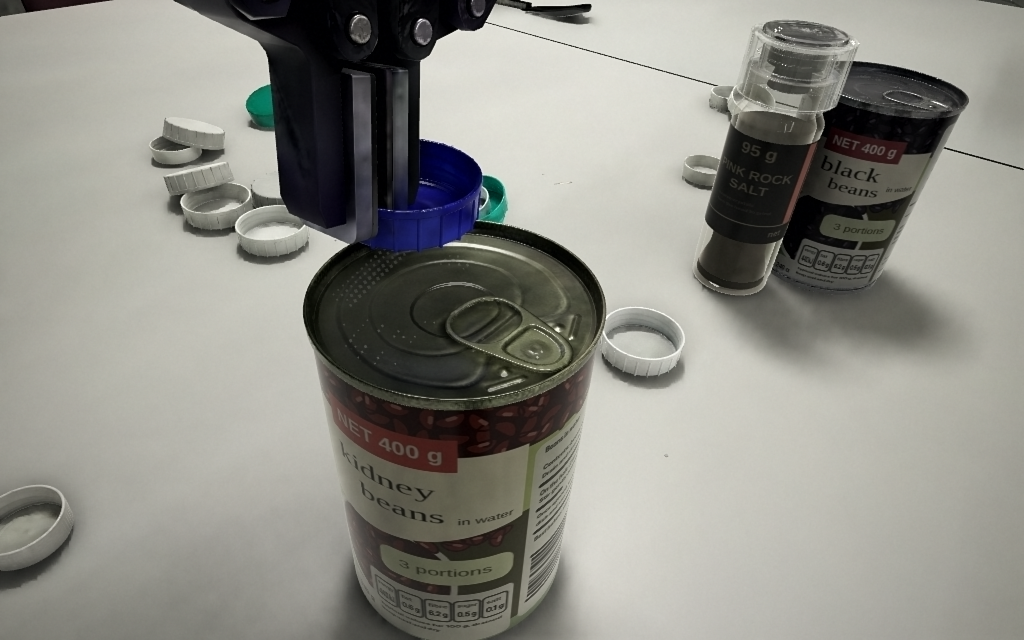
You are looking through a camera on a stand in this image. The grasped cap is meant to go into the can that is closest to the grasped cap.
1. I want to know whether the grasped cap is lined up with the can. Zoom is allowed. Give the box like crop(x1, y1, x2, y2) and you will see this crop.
crop(110, 50, 700, 640)
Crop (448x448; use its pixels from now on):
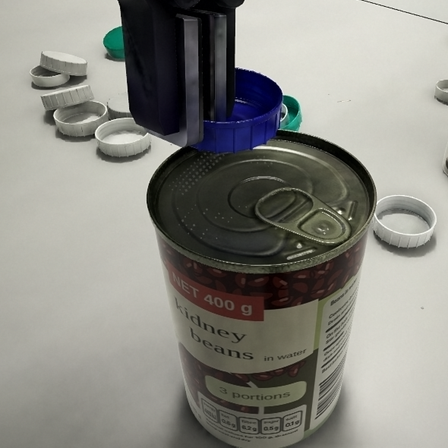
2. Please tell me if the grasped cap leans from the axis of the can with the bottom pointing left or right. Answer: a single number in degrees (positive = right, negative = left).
-2
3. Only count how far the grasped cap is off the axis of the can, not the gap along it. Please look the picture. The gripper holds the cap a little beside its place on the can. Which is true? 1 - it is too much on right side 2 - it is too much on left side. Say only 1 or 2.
2
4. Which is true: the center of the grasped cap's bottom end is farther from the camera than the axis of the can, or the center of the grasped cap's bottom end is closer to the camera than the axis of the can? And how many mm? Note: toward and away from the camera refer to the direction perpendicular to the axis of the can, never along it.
21.8 mm farther
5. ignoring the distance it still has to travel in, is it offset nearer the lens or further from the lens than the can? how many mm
further from the lens, 21.8 mm
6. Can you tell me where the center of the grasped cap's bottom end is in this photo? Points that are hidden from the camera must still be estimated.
[223, 122]
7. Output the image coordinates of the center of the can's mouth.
[263, 184]
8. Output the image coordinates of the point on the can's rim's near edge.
[270, 264]
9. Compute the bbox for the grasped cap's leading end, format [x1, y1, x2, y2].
[166, 96, 279, 154]
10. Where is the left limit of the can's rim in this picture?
[150, 188]
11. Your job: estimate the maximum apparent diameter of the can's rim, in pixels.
224
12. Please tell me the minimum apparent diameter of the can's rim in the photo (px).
134
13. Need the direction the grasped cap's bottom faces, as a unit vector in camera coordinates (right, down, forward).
[-0.09, 0.76, 0.64]
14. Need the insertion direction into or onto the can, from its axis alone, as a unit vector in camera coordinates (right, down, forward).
[-0.05, 0.78, 0.62]
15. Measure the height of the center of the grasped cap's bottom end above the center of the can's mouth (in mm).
11.1
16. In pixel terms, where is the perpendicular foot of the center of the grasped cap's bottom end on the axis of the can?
[263, 156]
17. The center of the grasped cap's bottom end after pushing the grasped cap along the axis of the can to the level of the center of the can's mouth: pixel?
[225, 150]
